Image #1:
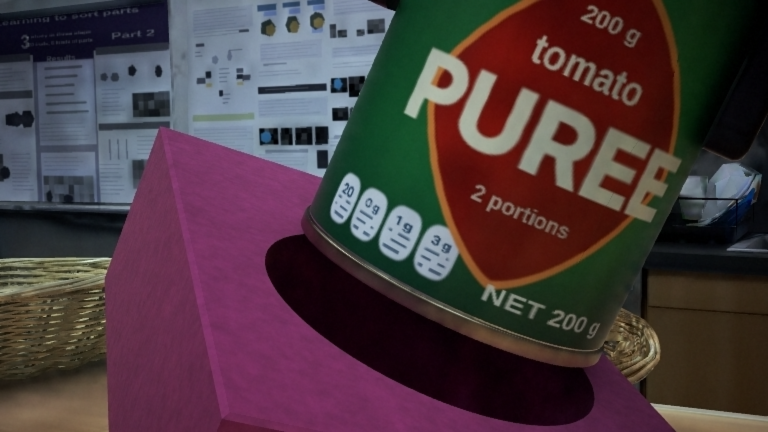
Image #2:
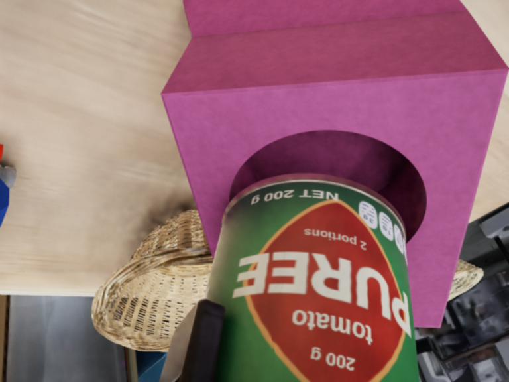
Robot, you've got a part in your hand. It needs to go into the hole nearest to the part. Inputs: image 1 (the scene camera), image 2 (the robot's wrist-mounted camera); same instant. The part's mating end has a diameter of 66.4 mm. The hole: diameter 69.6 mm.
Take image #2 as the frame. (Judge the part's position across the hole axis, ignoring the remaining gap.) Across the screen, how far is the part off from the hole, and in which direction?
4.8 mm to the left
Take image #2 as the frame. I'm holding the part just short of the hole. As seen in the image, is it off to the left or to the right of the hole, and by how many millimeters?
To the left, 4.8 mm
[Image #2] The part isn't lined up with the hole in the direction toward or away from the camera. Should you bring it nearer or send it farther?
Nearer
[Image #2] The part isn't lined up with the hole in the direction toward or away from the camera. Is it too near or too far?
Too far
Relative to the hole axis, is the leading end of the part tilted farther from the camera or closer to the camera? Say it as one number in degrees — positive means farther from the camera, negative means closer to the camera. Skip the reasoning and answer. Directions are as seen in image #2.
-5.0
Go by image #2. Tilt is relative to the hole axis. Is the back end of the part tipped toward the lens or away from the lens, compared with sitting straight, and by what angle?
Away from the lens, 5.0°
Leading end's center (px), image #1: [448, 286]
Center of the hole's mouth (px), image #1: [431, 318]
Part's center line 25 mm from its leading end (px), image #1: [500, 175]
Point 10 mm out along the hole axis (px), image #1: [452, 274]
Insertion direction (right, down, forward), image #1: [-0.39, 0.88, 0.26]
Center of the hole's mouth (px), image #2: [324, 210]
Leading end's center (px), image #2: [310, 236]
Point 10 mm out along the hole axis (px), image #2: [324, 231]
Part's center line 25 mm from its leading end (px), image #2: [306, 297]
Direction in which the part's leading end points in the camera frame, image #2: [0.15, -0.73, 0.67]
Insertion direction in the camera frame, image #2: [0.12, -0.67, 0.74]
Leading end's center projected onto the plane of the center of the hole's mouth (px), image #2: [310, 228]
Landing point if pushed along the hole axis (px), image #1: [440, 304]
